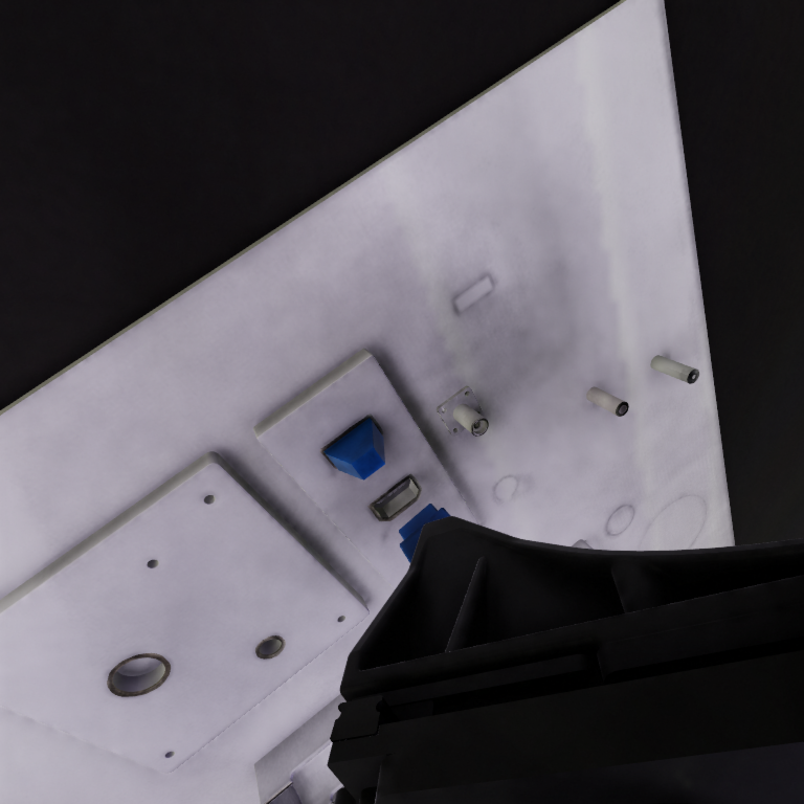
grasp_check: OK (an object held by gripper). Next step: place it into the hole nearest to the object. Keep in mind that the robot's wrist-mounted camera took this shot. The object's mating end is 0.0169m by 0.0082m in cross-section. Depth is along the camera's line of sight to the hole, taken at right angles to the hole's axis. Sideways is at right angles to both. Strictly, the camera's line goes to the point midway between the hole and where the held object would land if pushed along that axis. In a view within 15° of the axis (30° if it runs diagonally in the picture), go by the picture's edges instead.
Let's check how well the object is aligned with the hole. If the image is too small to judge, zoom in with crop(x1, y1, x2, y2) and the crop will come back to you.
crop(340, 440, 470, 570)
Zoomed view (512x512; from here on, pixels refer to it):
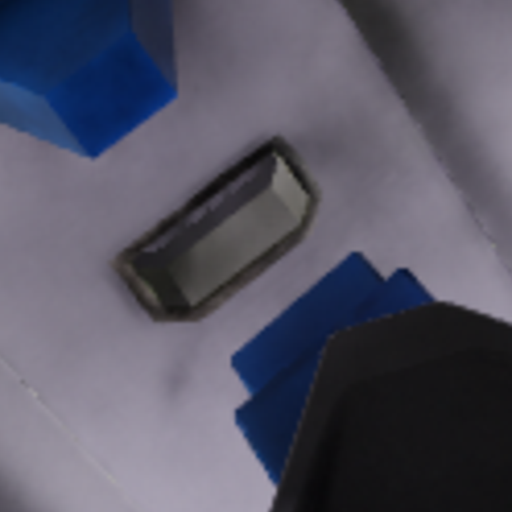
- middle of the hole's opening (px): (225, 237)
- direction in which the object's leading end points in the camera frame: [-0.30, -0.22, 0.93]
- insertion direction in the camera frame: [-0.41, -0.39, 0.83]
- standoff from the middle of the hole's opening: 18 mm
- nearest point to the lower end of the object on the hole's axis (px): (297, 336)
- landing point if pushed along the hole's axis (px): (242, 231)
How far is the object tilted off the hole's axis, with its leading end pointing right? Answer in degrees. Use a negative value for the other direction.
0
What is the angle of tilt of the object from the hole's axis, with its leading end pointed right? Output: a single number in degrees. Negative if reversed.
0
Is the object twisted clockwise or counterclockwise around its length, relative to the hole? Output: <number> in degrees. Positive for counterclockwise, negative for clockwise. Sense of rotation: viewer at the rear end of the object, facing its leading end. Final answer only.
+4
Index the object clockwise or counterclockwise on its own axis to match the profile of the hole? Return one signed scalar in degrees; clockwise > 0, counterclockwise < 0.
+4
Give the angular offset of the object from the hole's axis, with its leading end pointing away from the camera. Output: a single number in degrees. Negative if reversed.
+13
